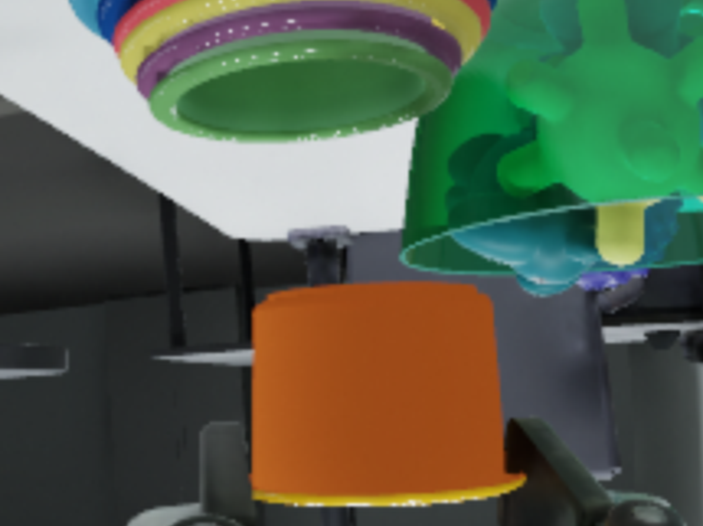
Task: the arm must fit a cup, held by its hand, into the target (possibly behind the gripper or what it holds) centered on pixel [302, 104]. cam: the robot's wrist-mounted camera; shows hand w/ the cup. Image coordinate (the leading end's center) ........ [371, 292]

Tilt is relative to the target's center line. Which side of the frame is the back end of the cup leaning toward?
Left
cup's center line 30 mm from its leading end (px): [378, 464]

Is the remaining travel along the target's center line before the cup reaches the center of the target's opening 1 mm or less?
no
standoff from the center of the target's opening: 35 mm
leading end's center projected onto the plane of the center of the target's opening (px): [353, 99]
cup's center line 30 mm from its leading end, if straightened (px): [383, 464]
